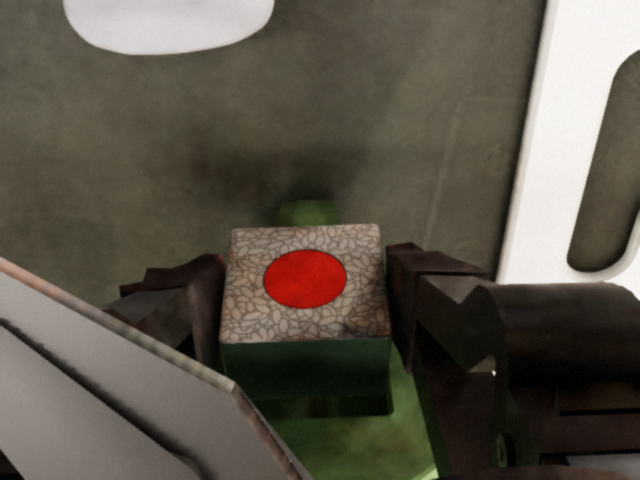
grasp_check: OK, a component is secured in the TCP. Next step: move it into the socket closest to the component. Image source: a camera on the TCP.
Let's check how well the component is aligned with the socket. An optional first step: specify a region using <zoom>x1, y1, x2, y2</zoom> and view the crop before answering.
<zoom>100, 130, 450, 480</zoom>
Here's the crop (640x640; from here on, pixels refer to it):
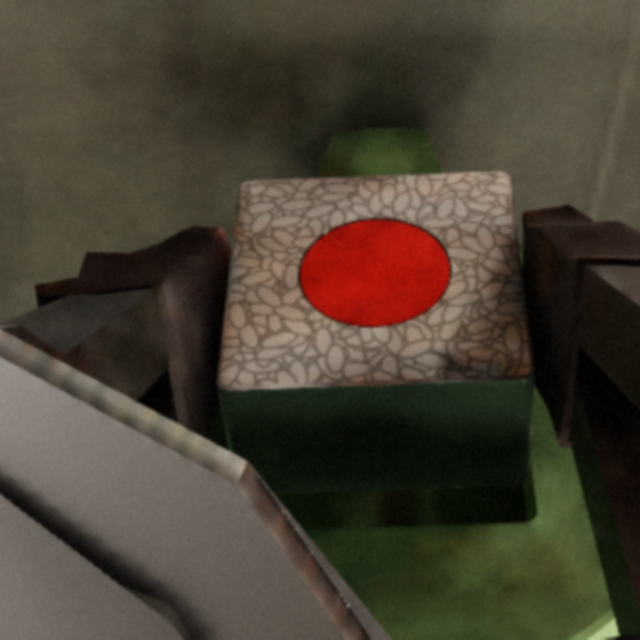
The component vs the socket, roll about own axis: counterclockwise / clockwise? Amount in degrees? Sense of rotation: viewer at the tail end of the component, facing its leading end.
0°
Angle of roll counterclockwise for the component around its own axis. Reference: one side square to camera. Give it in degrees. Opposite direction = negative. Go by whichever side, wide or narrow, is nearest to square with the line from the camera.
-2
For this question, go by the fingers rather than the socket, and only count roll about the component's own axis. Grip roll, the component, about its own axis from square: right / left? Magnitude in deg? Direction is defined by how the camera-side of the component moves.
Left, 1°
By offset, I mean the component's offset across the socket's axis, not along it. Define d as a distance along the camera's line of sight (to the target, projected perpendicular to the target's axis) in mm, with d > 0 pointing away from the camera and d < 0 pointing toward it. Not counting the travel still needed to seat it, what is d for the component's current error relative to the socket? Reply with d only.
4.3
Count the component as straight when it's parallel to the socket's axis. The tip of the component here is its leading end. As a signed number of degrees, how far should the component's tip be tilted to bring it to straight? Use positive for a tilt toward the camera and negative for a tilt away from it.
+4°
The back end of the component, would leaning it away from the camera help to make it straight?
Yes
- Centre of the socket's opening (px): (382,413)
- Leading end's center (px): (381,378)
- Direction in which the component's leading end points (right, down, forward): [0.03, 0.74, 0.67]
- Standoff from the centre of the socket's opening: 2.0 mm
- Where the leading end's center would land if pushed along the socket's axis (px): (382,389)
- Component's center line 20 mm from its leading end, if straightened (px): (375,264)
